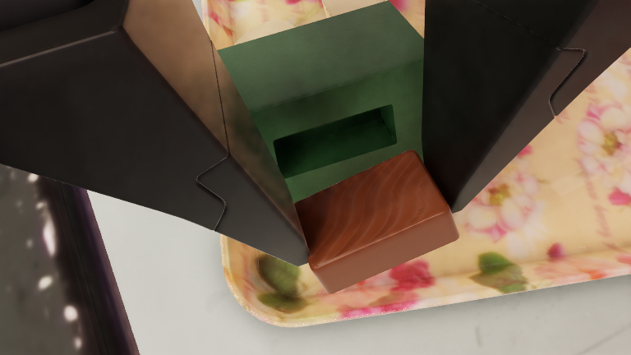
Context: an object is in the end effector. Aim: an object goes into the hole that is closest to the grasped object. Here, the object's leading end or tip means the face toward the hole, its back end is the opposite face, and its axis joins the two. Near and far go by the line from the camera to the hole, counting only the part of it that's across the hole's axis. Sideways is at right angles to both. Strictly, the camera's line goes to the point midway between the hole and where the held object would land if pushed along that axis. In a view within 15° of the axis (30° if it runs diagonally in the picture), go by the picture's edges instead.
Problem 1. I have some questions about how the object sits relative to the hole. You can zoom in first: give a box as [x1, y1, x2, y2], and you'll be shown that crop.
[220, 10, 500, 290]
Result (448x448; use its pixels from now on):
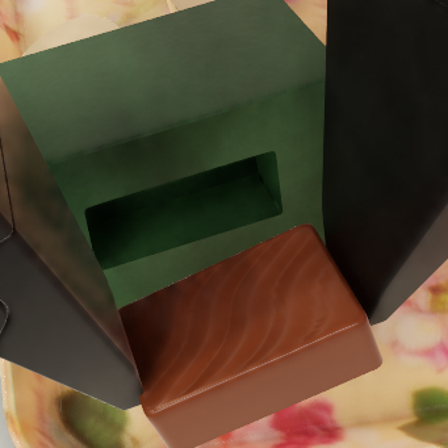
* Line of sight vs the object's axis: 57 degrees
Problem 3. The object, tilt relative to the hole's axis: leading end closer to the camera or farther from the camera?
Closer
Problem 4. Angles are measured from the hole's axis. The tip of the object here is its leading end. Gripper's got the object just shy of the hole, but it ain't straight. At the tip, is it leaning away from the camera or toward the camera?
Toward
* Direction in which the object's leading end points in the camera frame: [-0.28, -0.76, 0.59]
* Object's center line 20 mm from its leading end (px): (265, 389)
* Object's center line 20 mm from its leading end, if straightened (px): (264, 383)
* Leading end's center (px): (217, 281)
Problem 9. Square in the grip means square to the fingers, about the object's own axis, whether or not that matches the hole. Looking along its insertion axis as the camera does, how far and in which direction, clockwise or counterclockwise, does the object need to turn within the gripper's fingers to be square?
It needs to turn 12° clockwise in the fingers.
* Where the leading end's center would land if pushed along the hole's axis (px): (185, 211)
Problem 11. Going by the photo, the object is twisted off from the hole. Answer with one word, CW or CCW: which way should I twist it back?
CW
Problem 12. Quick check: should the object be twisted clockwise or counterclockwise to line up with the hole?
clockwise
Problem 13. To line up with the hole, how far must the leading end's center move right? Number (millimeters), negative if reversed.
0.0
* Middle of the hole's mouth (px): (186, 212)
